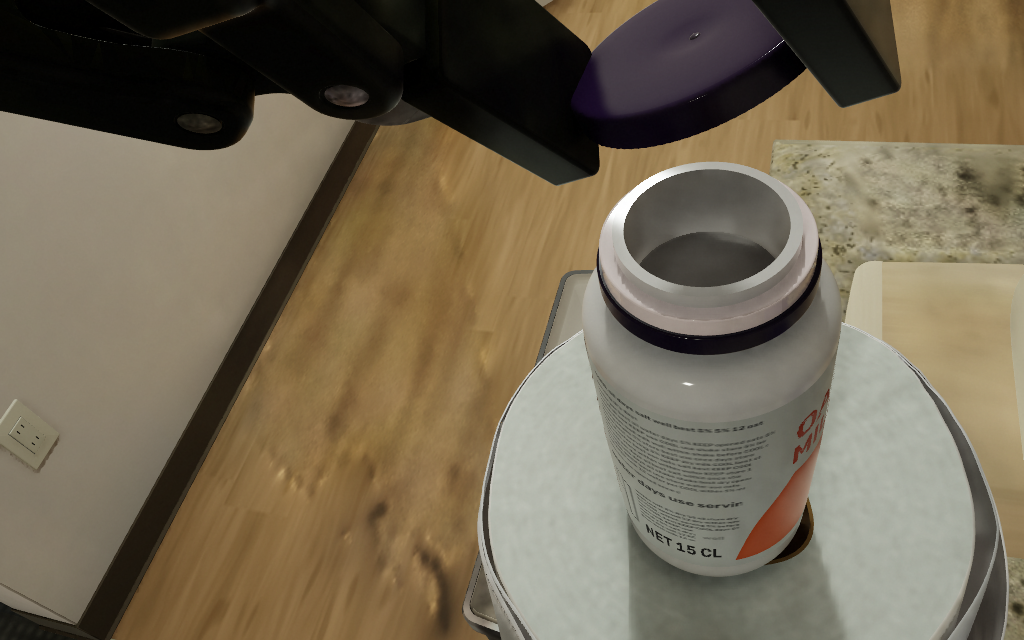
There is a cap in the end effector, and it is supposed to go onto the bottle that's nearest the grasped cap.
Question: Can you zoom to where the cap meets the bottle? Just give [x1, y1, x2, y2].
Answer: [460, 0, 910, 450]
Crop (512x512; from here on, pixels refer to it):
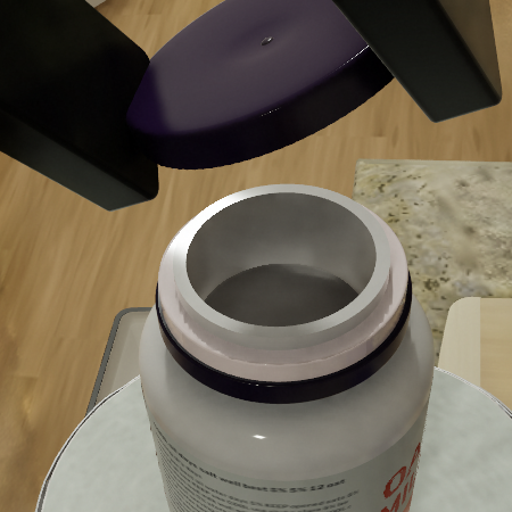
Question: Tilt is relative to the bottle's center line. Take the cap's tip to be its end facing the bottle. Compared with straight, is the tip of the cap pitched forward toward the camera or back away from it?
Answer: The tip is pitched forward toward the camera.
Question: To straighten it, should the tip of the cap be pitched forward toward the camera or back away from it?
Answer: The tip should be pitched back away from the camera.
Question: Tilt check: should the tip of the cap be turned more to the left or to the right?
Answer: left
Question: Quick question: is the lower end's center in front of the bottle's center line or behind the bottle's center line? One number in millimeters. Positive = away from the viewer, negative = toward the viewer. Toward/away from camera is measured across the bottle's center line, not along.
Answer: 0
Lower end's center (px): [275, 73]
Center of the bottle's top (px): [278, 254]
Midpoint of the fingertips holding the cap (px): [280, 98]
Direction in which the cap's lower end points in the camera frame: [0.49, 0.69, 0.53]
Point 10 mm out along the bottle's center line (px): [277, 206]
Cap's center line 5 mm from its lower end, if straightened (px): [274, 38]
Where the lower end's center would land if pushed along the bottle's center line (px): [279, 255]
